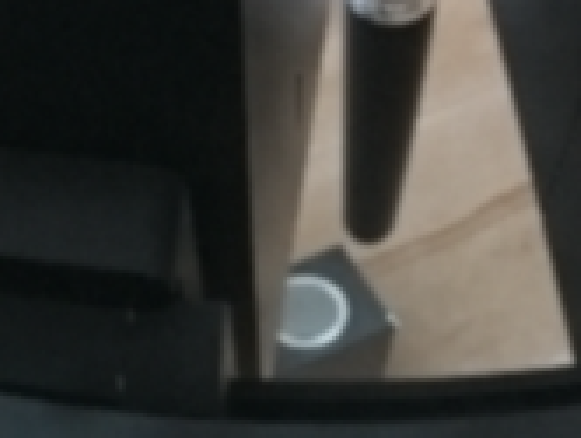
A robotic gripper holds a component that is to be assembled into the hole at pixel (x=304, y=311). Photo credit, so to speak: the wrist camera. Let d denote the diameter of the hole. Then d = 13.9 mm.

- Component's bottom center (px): (368, 232)
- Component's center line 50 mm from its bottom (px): (383, 88)
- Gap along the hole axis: 13 mm
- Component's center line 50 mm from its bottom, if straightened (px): (386, 85)
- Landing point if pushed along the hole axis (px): (364, 259)
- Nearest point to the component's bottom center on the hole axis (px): (305, 285)
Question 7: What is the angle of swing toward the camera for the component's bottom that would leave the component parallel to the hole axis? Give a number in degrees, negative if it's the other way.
1
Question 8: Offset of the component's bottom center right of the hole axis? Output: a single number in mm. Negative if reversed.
11
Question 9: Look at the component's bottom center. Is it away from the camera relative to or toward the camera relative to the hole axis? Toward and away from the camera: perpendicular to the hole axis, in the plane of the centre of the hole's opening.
Away
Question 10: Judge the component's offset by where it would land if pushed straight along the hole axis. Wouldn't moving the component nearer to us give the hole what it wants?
Yes
